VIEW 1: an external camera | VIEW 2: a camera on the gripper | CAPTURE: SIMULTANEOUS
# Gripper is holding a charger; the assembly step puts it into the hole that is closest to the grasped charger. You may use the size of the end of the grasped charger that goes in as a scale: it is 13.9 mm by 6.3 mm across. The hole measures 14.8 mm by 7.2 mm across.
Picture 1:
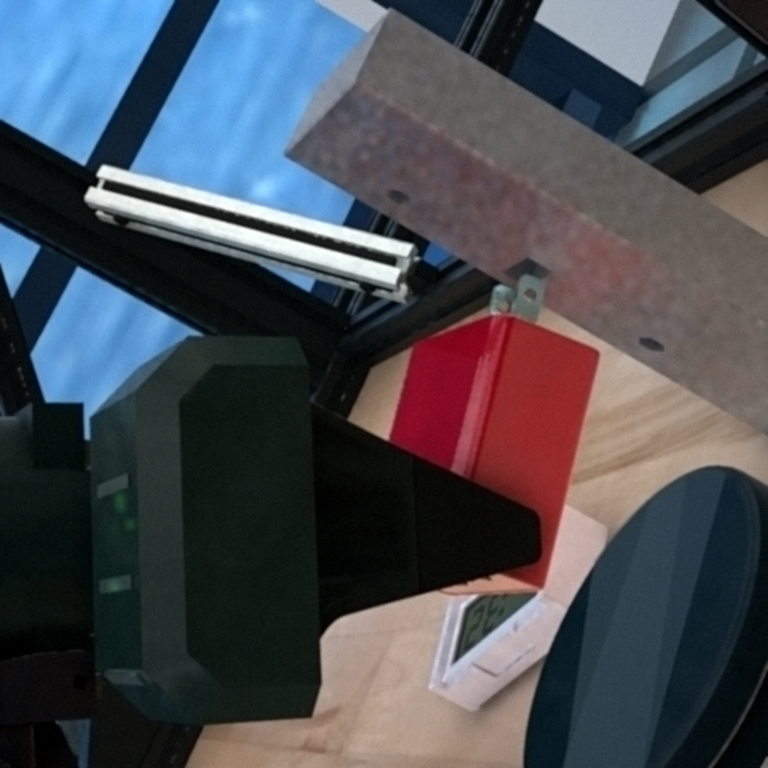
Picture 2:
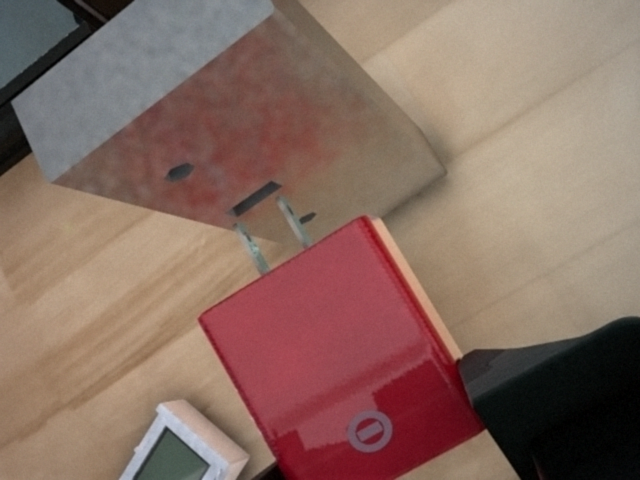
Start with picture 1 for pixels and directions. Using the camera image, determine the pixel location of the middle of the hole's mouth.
[527, 272]
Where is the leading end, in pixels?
[520, 283]
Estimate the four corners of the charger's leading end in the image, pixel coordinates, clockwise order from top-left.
[495, 283], [523, 272], [546, 282], [518, 293]
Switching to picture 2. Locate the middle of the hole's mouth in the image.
[253, 199]
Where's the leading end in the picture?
[258, 210]
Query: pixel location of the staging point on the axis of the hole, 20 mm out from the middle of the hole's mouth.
[290, 267]
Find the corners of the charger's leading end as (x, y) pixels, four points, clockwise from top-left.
[231, 224], [277, 194], [284, 196], [239, 225]
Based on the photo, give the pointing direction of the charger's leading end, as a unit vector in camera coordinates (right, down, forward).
[-0.50, -0.86, 0.12]
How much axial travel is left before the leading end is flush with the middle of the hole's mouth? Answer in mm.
3.2 mm
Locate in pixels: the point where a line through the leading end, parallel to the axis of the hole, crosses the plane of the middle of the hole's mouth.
[252, 199]
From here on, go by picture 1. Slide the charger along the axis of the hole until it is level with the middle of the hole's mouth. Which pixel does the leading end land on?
[525, 271]
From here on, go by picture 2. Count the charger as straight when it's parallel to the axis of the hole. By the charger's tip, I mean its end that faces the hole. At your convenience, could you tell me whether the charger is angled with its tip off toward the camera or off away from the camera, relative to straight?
Toward
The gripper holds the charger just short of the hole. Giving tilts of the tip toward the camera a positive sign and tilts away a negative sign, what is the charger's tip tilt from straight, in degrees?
+10°
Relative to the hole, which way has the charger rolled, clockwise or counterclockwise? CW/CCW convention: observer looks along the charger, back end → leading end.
clockwise
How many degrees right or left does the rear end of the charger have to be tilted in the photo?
2° left.
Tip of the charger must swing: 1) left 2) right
2
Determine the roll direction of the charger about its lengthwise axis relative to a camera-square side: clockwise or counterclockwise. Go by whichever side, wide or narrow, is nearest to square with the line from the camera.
counterclockwise
